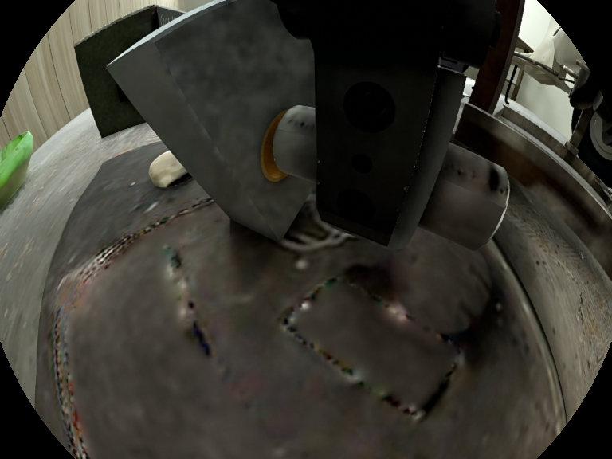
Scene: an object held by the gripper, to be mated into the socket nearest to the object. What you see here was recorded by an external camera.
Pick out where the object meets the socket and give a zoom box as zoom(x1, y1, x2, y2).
zoom(190, 0, 540, 350)
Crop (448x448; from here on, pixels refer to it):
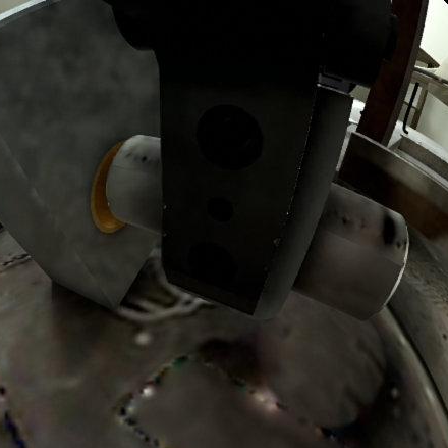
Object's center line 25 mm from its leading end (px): [233, 206]
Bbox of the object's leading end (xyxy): [102, 134, 152, 219]
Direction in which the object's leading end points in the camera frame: [-0.86, -0.38, 0.34]
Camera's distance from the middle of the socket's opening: 7.6 cm
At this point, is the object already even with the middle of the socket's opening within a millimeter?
No
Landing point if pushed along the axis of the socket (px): [114, 173]
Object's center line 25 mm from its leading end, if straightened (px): [233, 208]
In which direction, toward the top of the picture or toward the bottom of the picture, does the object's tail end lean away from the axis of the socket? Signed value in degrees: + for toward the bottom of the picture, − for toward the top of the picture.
-0.7
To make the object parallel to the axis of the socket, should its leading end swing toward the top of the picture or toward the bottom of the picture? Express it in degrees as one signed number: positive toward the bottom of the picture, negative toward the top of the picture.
-0.7
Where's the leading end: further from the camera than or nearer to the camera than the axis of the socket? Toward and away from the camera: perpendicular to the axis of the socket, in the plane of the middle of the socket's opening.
Nearer
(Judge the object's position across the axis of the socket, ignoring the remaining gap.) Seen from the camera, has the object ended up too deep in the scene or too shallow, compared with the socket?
Too shallow
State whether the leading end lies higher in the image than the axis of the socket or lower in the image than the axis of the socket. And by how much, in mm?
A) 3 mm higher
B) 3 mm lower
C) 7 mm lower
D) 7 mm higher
A
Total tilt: 1.2°
